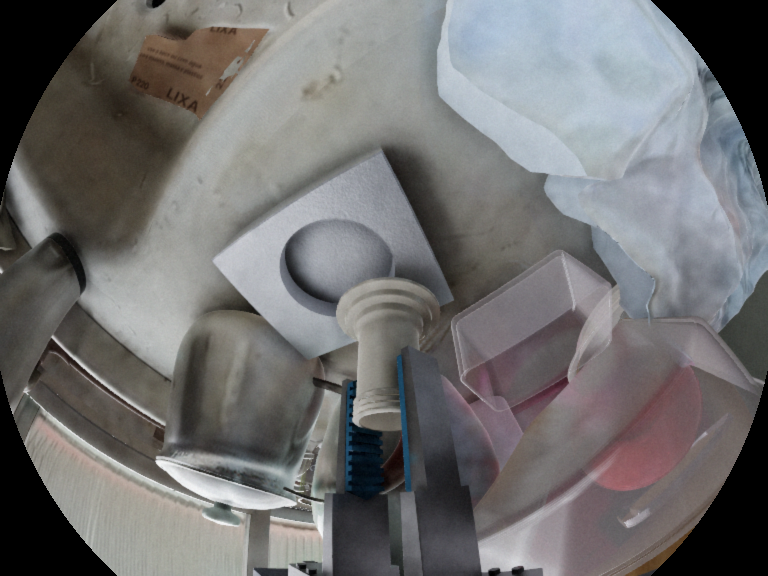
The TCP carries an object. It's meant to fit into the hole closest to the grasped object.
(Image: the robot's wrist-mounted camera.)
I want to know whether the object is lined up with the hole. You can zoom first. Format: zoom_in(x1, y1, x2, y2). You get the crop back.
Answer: zoom_in(210, 170, 570, 530)
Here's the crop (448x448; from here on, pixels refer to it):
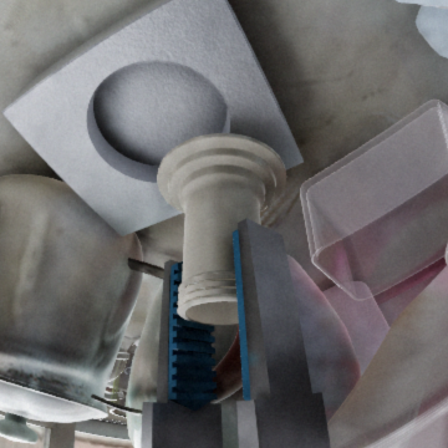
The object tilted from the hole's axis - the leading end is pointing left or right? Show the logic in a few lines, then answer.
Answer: Leading end at (221, 181)
50 mm back along its center line: (224, 302)
If it were straight, that would be at (236, 293)
The difference has a component of 10.5 px left
At about 3.31 px/mm, that's 10.5 / 3.31 = 3.2 mm
Its tail end leans asin(3.2 / 50) = 4° that way, so its leading end points right
Answer: Right
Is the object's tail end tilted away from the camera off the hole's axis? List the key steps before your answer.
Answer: If it were straight, the object would be seen about 42° from end-on
It's seen about 49° from end-on
Its tail end leans 49 - 42 = 7° away from the camera, so its leading end points toward the camera
Answer: Yes
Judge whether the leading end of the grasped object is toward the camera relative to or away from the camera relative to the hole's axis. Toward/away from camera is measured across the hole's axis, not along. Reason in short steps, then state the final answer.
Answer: Leading end at (221, 181), hole at (157, 128)
Gap along the axis ≈ 7.5 mm
Pushed straight in, it lands at (220, 169)
Its miss has a component of 41.7 px away from the camera
Scale that way ≈ 2.05 px/mm
Offset = 41.7 / 2.05 = 20.3 mm
Answer: Away
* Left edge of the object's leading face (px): (157, 179)
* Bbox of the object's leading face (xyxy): [157, 132, 285, 217]
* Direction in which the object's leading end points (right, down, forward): [-0.01, -0.69, 0.73]
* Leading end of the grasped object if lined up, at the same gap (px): (155, 140)
